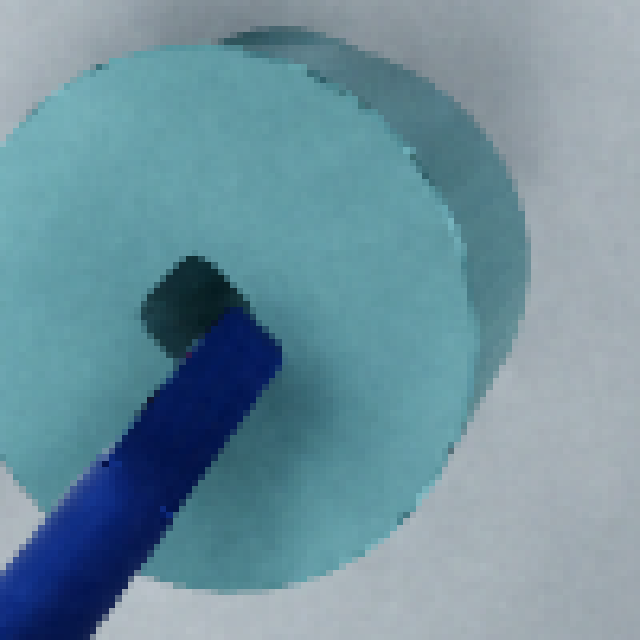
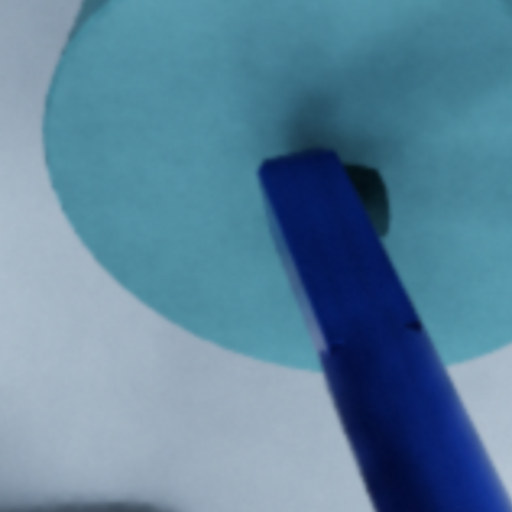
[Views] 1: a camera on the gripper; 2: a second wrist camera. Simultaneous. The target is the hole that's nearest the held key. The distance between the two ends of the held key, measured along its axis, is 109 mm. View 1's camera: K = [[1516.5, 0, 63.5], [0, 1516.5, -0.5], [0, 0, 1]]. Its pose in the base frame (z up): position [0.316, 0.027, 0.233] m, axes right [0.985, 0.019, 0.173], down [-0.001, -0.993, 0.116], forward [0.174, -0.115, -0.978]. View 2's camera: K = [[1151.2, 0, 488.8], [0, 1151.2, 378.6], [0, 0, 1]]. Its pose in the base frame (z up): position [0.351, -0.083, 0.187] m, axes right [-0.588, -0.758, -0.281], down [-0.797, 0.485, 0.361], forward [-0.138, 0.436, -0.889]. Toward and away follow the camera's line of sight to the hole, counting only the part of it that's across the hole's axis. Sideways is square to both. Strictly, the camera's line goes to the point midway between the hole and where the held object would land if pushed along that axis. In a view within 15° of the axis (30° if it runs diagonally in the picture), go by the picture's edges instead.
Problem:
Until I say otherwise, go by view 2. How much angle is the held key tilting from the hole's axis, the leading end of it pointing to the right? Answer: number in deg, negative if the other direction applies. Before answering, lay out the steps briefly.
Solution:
Leading end at [296, 178]
30 mm back along its center line: [380, 368]
If it were straight, that would be at [251, 419]
The difference has a component of 117.1 px to the right
At about 12.06 px/mm, that's 117.1 / 12.06 = 9.7 mm
Its back end leans asin(9.7 / 30) = 19° that way, so its leading end points to the left
So: -19
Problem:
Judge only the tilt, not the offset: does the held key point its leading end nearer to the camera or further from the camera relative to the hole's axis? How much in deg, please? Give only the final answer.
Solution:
Further, 14°
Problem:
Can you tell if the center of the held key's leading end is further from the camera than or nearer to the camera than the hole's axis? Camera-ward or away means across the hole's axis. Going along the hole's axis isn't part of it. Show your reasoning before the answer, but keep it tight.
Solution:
View 2: leading end at [296, 178], hole at [336, 204]
View 1: leading end at [247, 340], hole at [196, 316]
Let g be the gap along the axis, d the offset away from view 2's camera, and s the offset to the right in view 2
s ≈ -4.5 mm
In view 2 it looks -1.9 mm out along the axis: 0.7 g + 0.72 d + 0.02 s = -1.9
In view 1 it looks 4.7 mm across the axis (down is positive): -1.0 d + 0.03 s = 4.7
Solving: g = 2.4 mm, d = -4.8 mm
So: Nearer
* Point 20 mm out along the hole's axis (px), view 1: [136, 348]
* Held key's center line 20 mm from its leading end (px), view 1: [165, 447]
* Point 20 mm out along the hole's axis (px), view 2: [314, 350]
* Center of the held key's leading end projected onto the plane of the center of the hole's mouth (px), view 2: [299, 162]
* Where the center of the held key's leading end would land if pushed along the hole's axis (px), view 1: [252, 336]
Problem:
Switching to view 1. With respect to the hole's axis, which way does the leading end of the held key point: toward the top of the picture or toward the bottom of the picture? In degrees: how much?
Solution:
Up, 13°
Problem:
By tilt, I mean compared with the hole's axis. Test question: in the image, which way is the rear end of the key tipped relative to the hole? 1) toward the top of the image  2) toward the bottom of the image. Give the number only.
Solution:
2
